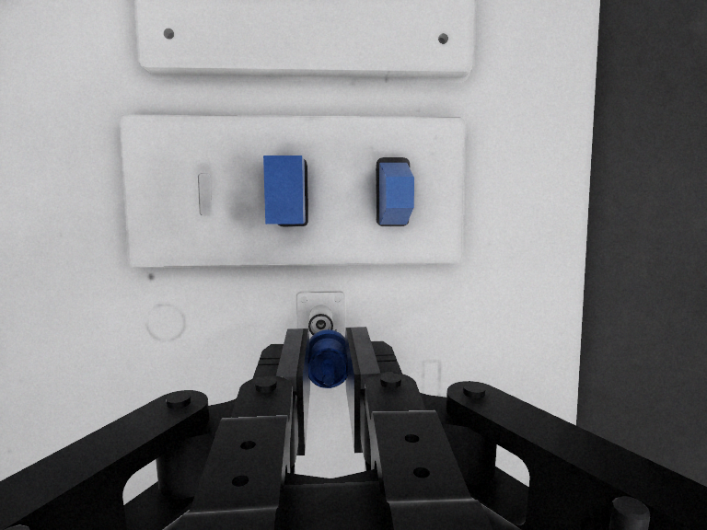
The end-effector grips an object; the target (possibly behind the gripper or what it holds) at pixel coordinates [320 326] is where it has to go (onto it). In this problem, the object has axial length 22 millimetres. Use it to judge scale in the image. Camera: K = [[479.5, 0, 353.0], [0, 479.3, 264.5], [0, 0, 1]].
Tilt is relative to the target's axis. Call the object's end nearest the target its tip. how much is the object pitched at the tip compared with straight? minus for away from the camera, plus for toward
+6°
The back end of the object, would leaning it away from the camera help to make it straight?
No
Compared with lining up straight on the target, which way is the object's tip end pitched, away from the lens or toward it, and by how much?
Toward the lens, 6°
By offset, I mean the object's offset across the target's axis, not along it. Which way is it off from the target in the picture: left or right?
Right
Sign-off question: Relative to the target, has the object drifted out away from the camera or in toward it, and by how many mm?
Out away from the camera, 7.1 mm
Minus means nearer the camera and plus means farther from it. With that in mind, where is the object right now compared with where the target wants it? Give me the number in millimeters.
+7.1 mm
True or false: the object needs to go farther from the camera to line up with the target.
False
